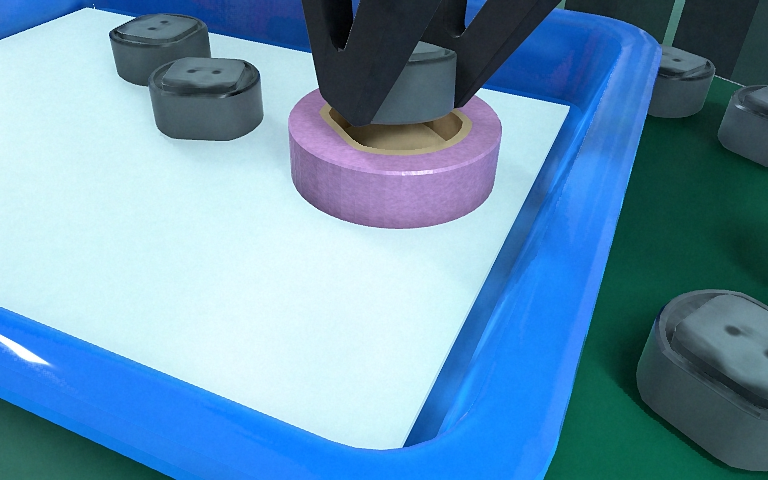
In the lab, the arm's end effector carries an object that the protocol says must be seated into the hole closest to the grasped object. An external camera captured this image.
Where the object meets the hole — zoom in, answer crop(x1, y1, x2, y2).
crop(240, 10, 490, 260)
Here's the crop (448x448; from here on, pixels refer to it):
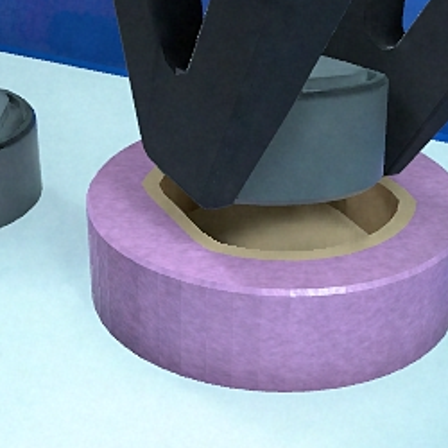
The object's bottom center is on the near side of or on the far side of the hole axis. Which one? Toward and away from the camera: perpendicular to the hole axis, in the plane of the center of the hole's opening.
Near side
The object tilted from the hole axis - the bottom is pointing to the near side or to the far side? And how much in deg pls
Near side, 11°
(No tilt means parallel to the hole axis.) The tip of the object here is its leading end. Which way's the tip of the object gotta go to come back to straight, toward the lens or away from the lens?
Away
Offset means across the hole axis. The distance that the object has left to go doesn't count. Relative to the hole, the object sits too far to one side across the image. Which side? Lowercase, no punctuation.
left
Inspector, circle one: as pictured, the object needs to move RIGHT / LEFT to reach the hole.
Right
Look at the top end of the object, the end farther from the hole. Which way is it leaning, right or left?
Left
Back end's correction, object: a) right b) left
a
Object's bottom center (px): [269, 178]
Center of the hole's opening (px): [278, 192]
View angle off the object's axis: 76°
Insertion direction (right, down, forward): [-0.03, 0.80, 0.60]
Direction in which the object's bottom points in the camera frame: [-0.01, 0.90, 0.43]
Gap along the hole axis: 4 mm
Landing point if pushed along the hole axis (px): [267, 206]
